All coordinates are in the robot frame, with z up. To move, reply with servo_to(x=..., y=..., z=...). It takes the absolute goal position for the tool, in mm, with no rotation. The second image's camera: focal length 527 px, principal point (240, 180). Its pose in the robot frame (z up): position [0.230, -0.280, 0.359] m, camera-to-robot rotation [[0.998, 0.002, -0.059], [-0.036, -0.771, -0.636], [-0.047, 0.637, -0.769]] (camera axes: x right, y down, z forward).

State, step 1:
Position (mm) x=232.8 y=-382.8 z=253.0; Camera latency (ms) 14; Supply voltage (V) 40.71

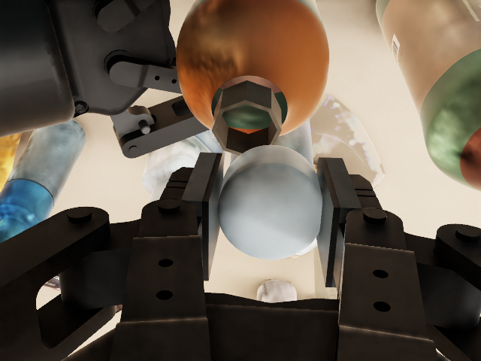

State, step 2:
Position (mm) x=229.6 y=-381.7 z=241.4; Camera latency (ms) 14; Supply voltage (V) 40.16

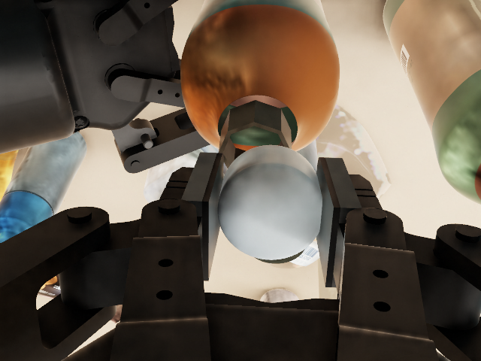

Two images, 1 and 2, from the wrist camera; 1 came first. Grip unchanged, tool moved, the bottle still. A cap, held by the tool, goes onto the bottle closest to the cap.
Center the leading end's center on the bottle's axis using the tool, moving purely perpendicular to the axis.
servo_to(x=224.4, y=-381.4, z=241.4)
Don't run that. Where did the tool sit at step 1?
x=232.8 y=-382.8 z=253.0
